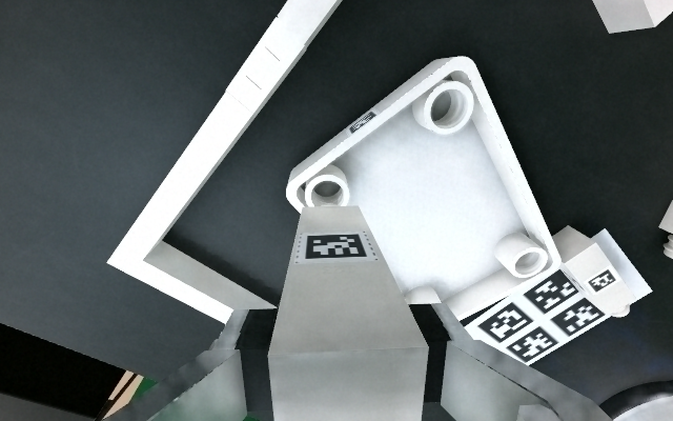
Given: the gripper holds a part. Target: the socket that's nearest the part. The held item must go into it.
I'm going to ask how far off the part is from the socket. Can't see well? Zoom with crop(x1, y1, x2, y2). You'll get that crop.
crop(220, 130, 420, 330)
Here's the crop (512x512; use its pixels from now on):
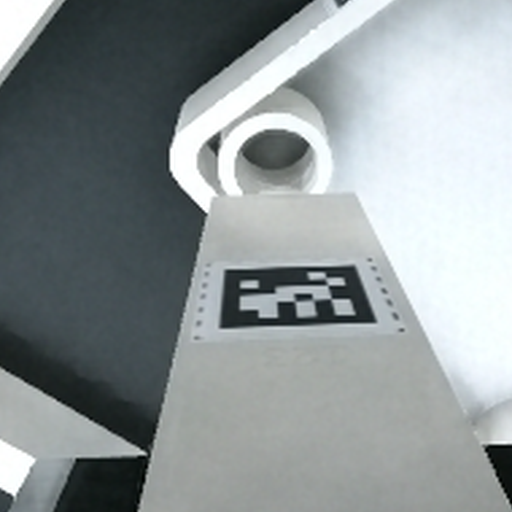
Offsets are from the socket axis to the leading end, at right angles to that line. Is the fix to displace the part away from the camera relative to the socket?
No
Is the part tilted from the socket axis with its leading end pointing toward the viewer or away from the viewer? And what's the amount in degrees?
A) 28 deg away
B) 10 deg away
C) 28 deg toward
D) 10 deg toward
B
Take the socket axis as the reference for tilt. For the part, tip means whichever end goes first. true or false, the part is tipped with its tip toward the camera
false
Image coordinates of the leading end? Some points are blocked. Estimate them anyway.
[281, 224]
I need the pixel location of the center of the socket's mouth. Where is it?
[276, 168]
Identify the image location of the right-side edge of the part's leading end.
[321, 220]
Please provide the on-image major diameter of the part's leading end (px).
81 px
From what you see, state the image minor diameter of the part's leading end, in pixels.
77 px
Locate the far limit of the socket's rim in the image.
[279, 207]
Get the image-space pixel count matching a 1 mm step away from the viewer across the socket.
3.2
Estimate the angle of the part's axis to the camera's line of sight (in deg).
18 deg
